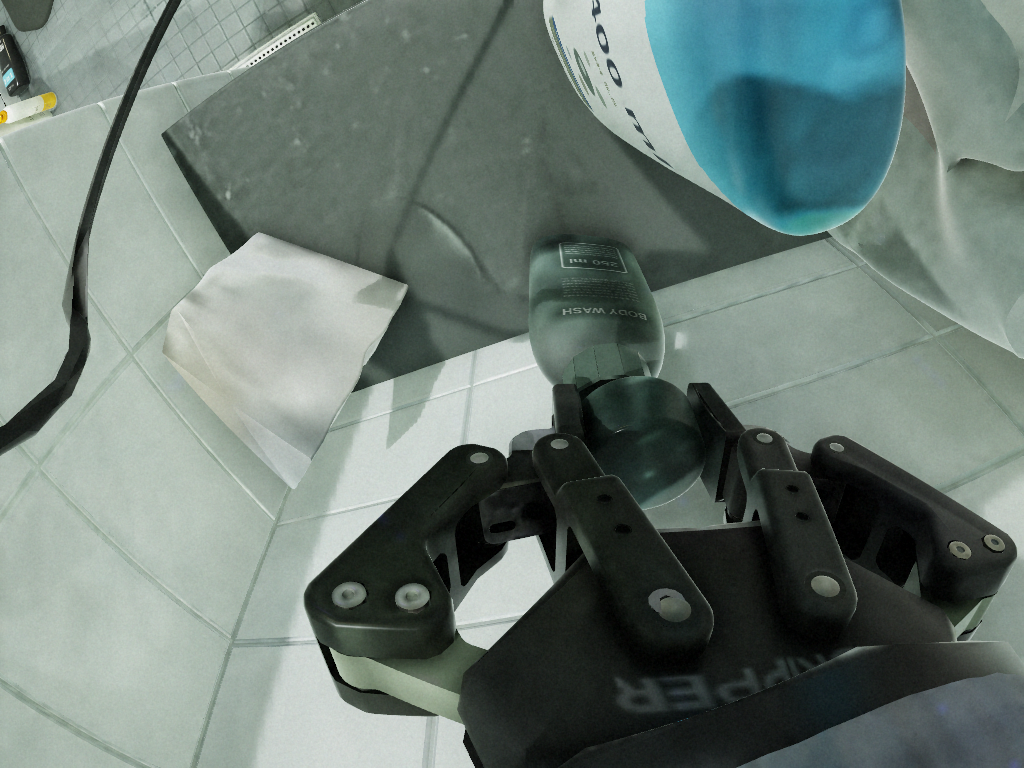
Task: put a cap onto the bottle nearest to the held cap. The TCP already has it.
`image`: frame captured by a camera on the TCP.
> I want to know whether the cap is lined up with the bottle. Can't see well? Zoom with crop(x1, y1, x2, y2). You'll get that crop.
crop(520, 310, 750, 540)
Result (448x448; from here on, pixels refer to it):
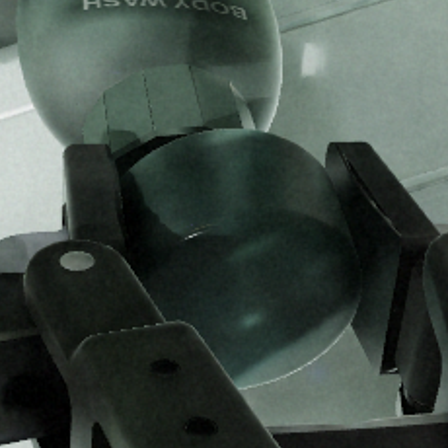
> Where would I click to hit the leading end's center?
[219, 213]
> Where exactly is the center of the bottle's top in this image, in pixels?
[179, 201]
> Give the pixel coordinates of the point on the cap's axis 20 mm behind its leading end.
[240, 299]
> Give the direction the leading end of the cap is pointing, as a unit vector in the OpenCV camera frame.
[0.02, -0.57, 0.82]
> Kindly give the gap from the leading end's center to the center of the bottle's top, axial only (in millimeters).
14.4 mm
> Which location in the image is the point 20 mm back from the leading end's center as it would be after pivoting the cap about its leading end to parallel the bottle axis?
[239, 301]
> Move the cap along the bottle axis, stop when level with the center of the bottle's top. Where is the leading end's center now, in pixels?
[205, 159]
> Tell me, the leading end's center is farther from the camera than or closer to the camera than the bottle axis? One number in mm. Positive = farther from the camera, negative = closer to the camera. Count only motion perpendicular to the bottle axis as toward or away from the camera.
-7.9
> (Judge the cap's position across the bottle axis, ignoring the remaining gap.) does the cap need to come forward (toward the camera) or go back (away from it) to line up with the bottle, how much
back, 7.9 mm
